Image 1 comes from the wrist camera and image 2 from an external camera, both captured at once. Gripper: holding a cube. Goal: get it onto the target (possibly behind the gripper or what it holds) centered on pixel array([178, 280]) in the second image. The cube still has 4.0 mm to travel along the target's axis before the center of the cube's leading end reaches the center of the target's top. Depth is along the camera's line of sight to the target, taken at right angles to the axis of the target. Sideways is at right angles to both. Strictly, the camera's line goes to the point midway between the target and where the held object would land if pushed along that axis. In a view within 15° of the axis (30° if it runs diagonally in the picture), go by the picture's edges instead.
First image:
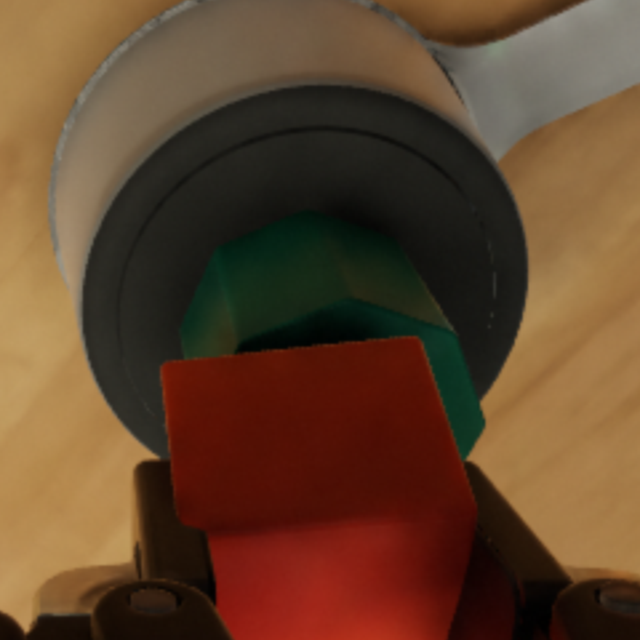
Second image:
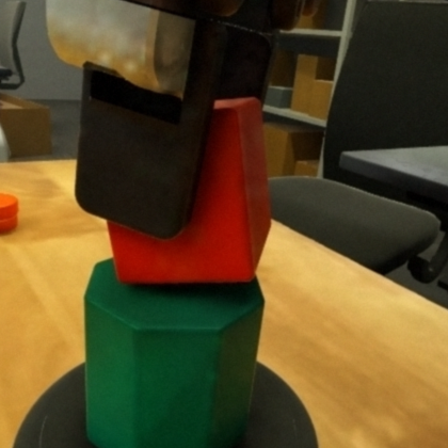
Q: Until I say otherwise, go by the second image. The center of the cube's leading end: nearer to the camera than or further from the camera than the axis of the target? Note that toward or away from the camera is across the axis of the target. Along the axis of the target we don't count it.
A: further
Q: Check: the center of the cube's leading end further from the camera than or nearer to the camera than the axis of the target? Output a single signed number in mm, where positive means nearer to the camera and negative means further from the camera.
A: -6.3
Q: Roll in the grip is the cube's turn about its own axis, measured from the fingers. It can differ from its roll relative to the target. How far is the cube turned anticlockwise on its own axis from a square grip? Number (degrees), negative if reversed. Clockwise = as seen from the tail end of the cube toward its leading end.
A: +7
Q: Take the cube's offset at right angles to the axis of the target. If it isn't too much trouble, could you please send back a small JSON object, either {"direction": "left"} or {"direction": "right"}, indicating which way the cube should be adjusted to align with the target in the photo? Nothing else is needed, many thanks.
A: {"direction": "left"}
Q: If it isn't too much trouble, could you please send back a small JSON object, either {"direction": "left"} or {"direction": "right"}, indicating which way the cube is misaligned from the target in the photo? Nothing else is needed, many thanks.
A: {"direction": "right"}
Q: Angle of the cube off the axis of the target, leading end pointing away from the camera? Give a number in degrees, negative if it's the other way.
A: -4
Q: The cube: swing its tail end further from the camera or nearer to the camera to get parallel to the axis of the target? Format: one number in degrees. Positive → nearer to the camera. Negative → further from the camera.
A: +4
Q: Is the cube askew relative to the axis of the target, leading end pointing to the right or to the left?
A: right
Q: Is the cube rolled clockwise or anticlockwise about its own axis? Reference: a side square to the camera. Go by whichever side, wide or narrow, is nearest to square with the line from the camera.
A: clockwise
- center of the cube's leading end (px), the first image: (289, 428)
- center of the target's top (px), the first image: (340, 431)
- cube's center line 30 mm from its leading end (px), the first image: (322, 590)
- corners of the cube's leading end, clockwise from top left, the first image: (159, 357), (420, 330), (409, 492), (175, 514)
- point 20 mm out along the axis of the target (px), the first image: (368, 506)
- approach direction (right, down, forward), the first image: [0.04, -0.49, 0.87]
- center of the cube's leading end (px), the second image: (203, 253)
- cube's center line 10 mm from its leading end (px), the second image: (198, 212)
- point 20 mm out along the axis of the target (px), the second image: (183, 193)
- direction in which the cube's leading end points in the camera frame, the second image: [0.09, 0.94, 0.33]
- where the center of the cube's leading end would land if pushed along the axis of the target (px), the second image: (202, 268)
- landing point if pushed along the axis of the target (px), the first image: (285, 414)
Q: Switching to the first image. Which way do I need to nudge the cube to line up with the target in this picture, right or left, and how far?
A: Right, 6.3 mm
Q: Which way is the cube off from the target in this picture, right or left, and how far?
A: Left, 6.3 mm
